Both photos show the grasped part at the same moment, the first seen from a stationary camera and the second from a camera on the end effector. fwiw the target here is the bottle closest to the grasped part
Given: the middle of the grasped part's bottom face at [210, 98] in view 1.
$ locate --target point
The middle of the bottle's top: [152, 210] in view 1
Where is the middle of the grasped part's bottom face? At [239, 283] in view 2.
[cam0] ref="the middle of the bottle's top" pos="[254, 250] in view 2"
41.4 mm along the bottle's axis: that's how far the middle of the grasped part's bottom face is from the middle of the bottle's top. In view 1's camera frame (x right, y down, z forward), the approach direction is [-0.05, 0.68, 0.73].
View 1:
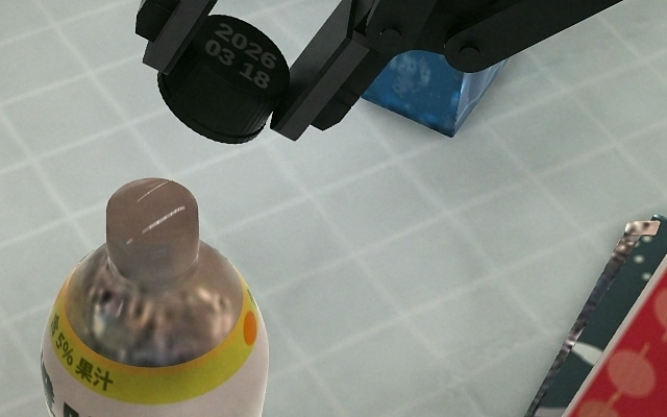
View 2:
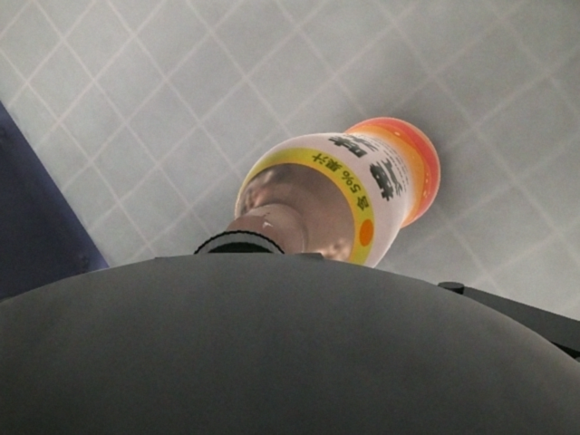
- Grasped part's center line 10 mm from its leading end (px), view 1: [229, 72]
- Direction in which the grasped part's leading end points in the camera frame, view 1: [-0.51, 0.61, 0.61]
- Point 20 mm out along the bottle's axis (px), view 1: [150, 158]
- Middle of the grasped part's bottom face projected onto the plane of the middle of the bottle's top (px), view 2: [295, 245]
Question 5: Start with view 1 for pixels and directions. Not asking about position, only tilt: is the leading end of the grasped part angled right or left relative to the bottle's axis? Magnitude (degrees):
27.4 deg left
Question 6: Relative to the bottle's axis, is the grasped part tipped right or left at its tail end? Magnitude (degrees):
27.4 deg right
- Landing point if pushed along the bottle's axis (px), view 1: [210, 209]
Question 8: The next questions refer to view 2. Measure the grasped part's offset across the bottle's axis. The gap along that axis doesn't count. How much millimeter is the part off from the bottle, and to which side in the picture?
15.3 mm to the right
